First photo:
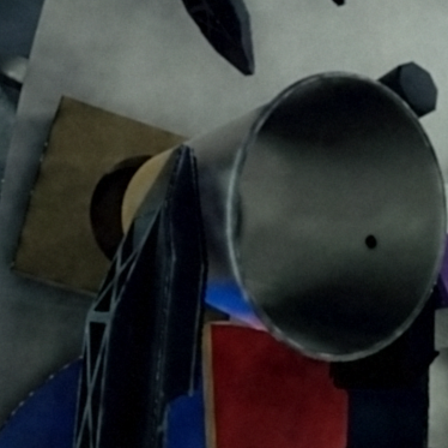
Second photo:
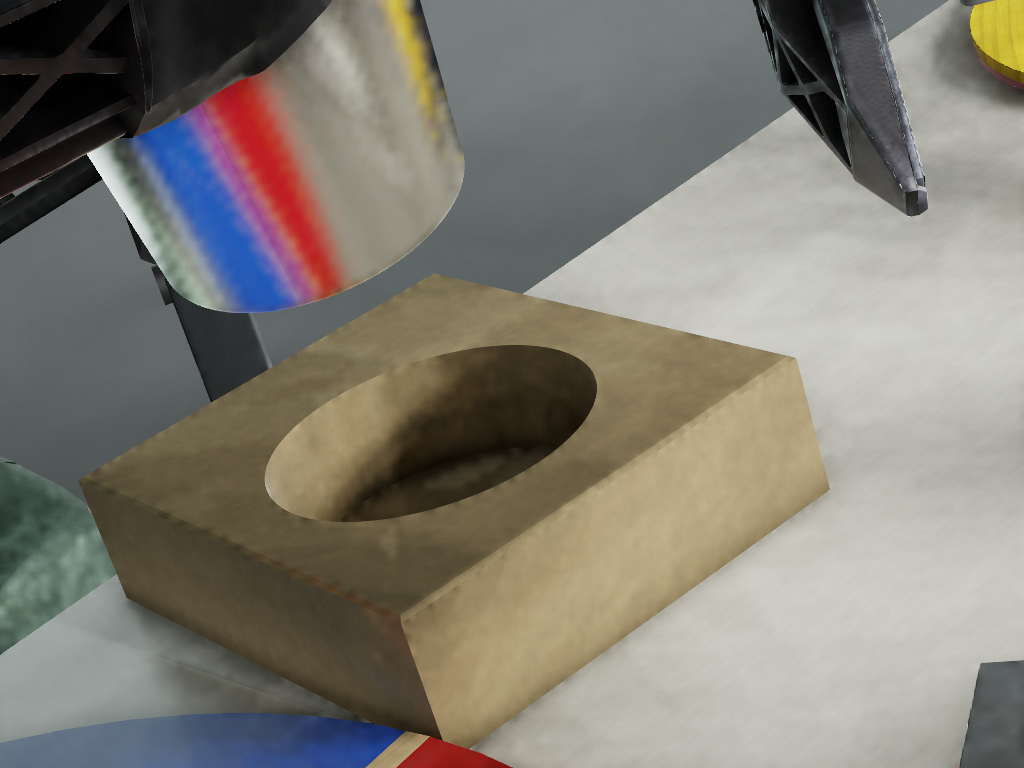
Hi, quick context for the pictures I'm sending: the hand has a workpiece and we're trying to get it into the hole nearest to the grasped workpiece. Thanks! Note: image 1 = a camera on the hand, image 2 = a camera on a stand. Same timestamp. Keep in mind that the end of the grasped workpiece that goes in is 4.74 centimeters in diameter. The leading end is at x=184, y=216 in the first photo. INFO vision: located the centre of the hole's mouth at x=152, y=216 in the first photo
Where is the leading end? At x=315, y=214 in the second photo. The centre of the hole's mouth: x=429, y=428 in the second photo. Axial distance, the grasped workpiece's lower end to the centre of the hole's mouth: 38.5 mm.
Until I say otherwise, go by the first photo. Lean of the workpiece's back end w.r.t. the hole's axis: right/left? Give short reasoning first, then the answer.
Leading end at x=184, y=216
50 mm back along its center line: x=270, y=217
If it were straight, that would be at x=251, y=179
The difference has a component of 20.5 px right
At about 3.57 px/mm, that's 20.5 / 3.57 = 5.7 mm
Its back end leans asin(5.7 / 50) = 7° that way, so its leading end points left
Final answer: Right
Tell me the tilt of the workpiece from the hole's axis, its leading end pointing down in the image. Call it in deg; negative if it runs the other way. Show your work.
Leading end at x=184, y=216
50 mm back along its center line: x=270, y=217
If it were straight, that would be at x=251, y=179
The difference has a component of 34.2 px down in the image
At about 3.82 px/mm, that's 34.2 / 3.82 = 9.0 mm
Its back end leans asin(9.0 / 50) = 10° that way, so its leading end points up in the image
Final answer: -10
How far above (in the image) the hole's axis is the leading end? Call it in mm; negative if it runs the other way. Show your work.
Leading end at x=184, y=216, hole at x=152, y=216
Gap along the axis ≈ 38.5 mm
Pushed straight in, it lands at x=151, y=233
Its miss has a component of 17.2 px down in the image
Scale that way ≈ 2.45 px/mm
Offset = 17.2 / 2.45 = 7.0 mm
Final answer: -7.0
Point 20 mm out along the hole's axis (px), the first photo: x=168, y=206
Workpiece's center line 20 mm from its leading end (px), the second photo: x=262, y=96
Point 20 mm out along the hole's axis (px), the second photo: x=389, y=308
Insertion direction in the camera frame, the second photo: [0.28, 0.87, 0.41]
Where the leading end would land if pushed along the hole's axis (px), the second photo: x=397, y=452
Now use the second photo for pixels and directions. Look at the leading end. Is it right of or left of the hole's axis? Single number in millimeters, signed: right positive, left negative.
-5.6
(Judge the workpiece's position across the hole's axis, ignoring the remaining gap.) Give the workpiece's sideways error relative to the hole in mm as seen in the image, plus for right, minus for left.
-5.6 mm
